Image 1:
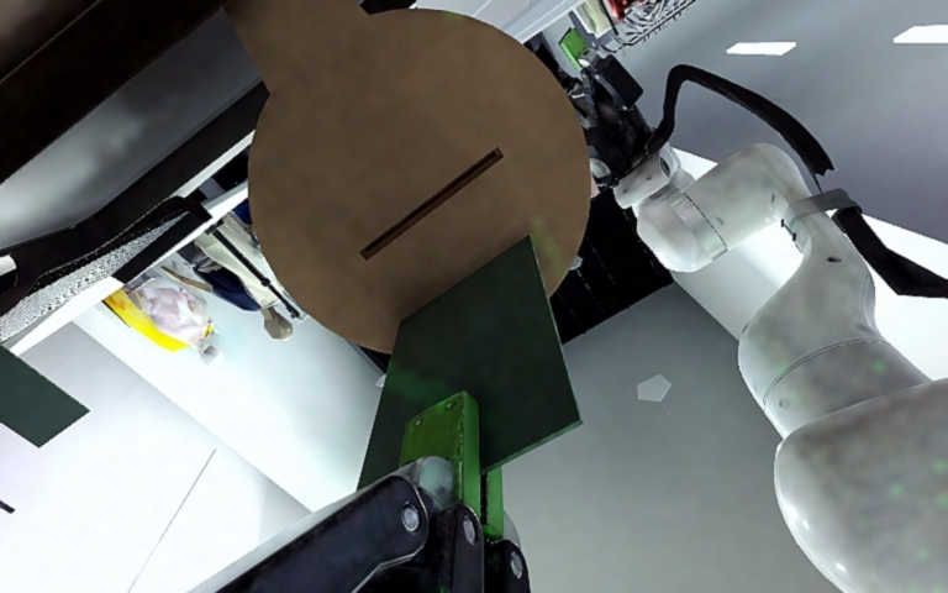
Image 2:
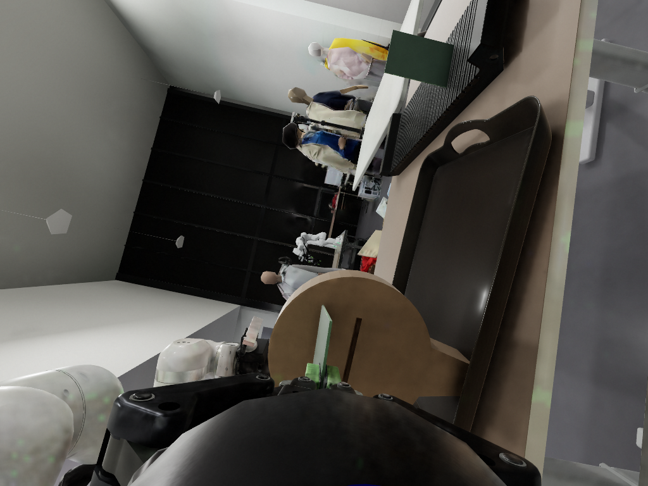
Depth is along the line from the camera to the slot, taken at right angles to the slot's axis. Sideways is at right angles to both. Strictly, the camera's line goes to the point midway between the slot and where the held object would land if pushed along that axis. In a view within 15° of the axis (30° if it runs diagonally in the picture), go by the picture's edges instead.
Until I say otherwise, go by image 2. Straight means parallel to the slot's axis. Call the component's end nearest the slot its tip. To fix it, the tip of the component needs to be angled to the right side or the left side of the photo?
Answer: It needs to be angled to the right side.
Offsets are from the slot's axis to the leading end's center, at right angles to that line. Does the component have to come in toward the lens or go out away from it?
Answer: out
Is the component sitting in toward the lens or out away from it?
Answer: in
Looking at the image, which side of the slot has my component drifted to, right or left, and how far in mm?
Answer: Left, 32.0 mm
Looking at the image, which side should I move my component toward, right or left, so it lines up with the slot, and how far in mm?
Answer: Right, 32.0 mm
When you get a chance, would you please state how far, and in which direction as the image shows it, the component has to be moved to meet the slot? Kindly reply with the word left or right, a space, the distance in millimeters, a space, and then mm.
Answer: right 32.0 mm
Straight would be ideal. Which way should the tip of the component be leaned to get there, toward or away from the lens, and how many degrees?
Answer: Toward the lens, 14°
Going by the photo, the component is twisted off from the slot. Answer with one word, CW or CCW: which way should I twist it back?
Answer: CW
